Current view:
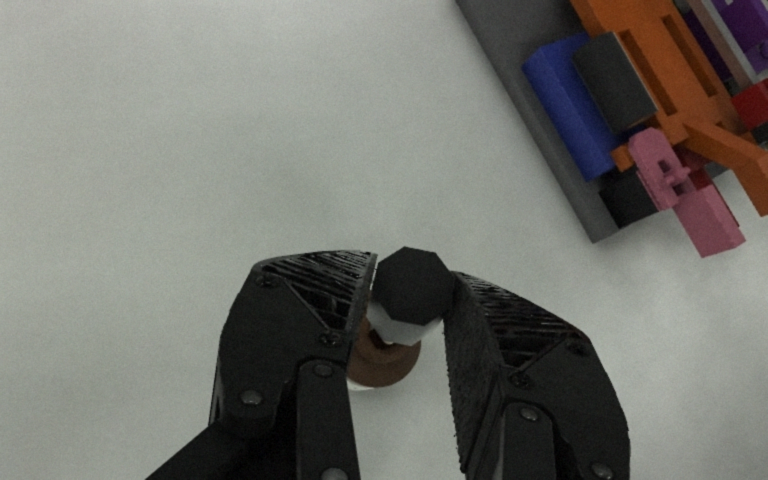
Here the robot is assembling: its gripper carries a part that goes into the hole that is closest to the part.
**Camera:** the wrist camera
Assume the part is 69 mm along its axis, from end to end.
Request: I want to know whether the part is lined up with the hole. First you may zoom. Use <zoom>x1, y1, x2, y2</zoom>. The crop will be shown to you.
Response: <zoom>330, 290, 440, 400</zoom>
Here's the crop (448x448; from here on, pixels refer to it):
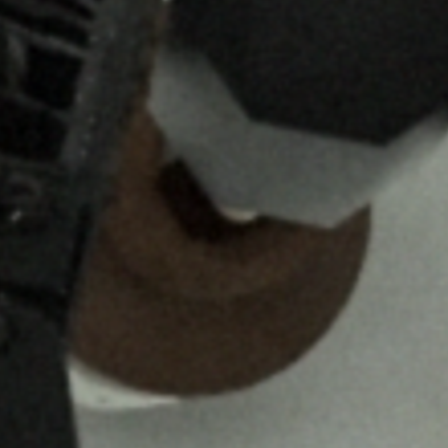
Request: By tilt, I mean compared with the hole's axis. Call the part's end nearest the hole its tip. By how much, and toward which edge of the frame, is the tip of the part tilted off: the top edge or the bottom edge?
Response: 10° toward the bottom edge
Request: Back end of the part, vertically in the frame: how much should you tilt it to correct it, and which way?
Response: 10°, down
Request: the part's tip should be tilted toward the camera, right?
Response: yes
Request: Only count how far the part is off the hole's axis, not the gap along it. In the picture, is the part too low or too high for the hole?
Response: It's too low in the picture.
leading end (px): (237, 201)
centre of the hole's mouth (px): (230, 175)
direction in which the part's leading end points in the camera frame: [-0.10, 0.37, 0.92]
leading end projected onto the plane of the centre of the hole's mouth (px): (235, 202)
